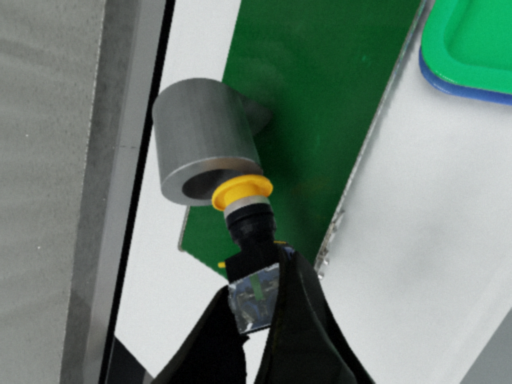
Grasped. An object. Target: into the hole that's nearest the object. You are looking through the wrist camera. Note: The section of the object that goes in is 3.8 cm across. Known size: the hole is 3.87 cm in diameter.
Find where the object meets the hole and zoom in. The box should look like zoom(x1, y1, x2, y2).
zoom(110, 80, 360, 330)
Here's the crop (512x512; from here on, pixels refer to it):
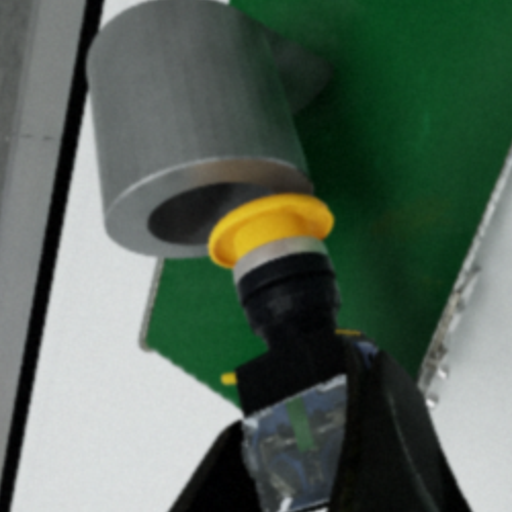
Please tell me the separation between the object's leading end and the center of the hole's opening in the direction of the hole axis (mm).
4.6 mm
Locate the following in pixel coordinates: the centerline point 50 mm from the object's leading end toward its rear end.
(318, 388)
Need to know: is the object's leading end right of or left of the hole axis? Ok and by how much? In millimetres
Right, 14.9 mm
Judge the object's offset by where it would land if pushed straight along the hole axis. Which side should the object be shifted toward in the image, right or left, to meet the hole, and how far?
Left, 14.9 mm
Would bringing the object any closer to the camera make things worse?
No
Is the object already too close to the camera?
No
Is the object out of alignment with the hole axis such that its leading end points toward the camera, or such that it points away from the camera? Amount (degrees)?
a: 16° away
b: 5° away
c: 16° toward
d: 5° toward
b
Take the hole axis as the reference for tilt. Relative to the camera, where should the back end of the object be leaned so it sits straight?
Away from the camera
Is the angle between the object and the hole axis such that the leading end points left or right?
Left
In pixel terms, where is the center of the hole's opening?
(215, 216)
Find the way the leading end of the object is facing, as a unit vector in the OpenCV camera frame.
[-0.29, -0.85, 0.45]
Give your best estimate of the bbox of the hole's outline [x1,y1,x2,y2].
[147, 182, 278, 245]
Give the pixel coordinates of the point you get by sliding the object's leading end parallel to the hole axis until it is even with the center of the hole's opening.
(264, 210)
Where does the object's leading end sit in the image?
(268, 223)
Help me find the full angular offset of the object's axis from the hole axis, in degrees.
5°
